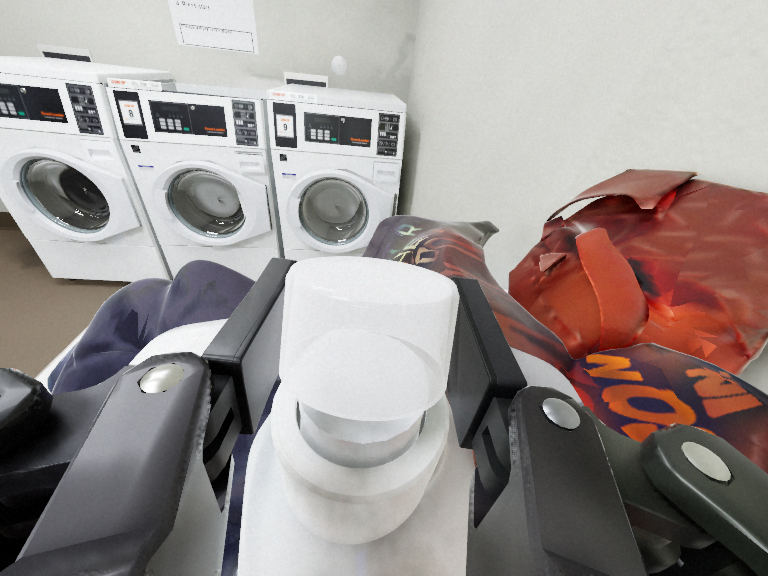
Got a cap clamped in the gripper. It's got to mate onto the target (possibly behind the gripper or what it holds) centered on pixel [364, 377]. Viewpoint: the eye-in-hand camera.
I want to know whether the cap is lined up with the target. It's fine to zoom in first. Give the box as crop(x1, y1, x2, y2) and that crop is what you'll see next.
crop(200, 210, 540, 550)
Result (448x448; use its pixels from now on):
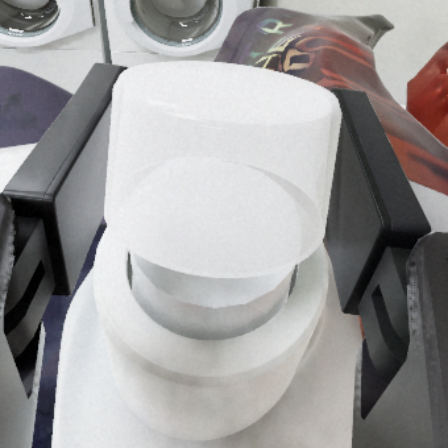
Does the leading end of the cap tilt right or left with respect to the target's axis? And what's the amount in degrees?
Left, 1 degree
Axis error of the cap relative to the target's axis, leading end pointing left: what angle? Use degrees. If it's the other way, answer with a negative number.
1
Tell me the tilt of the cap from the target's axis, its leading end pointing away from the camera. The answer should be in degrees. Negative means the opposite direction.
-21
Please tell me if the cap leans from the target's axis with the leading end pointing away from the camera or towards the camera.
Towards
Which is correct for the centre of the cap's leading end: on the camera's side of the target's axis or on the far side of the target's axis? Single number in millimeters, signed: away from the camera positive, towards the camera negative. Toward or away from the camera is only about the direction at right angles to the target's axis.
-3.1
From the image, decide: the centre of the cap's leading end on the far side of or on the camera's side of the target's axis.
Camera's side
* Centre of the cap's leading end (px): (217, 202)
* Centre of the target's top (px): (216, 221)
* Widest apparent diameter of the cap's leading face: 222 px
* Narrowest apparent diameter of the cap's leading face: 118 px
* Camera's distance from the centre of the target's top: 9.7 cm
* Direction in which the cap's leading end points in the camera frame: [-0.12, 0.96, 0.26]
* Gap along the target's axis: 10.4 mm
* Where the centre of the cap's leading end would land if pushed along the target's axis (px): (215, 232)
